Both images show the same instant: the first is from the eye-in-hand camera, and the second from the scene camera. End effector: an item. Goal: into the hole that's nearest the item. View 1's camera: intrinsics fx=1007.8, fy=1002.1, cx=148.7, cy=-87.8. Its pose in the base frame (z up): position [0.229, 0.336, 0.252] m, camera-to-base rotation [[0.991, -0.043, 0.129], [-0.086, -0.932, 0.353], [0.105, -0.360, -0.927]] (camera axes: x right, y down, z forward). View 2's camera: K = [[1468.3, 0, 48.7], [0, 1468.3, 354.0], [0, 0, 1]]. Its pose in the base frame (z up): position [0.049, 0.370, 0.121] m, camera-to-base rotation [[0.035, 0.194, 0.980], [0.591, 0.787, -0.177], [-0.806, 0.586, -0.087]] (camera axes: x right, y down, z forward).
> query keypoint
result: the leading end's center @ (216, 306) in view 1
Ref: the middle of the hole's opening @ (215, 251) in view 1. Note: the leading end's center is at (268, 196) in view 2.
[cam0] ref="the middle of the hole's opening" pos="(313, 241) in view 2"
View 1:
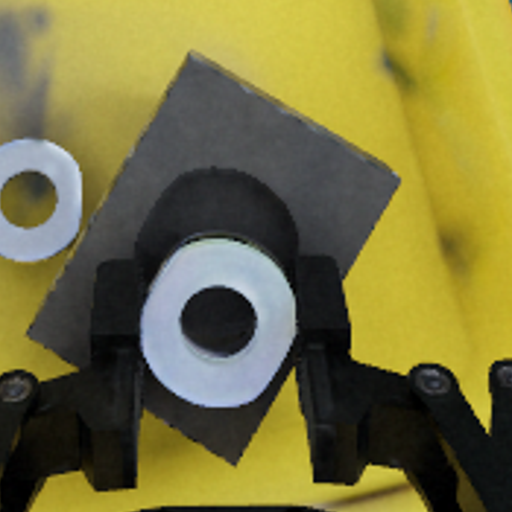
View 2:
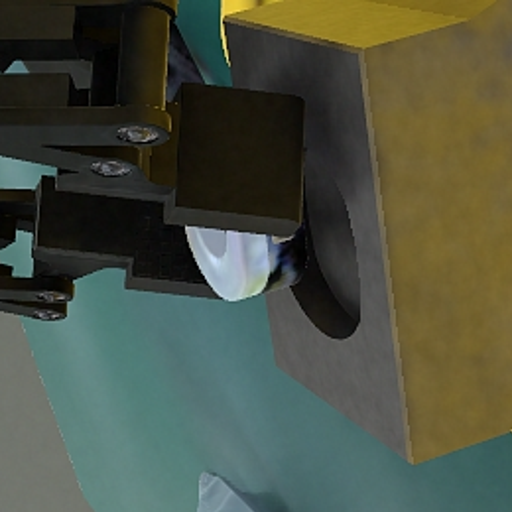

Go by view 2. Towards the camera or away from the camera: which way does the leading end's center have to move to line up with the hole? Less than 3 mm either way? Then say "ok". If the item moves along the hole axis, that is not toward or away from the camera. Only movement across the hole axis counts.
ok
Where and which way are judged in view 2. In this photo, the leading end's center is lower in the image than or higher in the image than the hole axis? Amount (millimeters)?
8.4 mm higher
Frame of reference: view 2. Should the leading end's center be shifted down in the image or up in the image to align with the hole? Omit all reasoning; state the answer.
down
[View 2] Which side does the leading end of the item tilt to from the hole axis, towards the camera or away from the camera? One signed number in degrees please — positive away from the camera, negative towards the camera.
-0.8
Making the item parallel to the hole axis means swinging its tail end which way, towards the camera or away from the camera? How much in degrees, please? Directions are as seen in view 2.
0.8° towards
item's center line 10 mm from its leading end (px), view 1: (218, 326)
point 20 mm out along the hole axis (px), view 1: (217, 285)
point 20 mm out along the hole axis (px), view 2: (190, 278)
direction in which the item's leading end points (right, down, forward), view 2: [0.94, -0.28, 0.19]
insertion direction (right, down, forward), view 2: [0.94, -0.28, 0.20]
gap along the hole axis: 4.1 mm
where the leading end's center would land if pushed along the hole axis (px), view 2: (293, 189)
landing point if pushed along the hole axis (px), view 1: (216, 298)
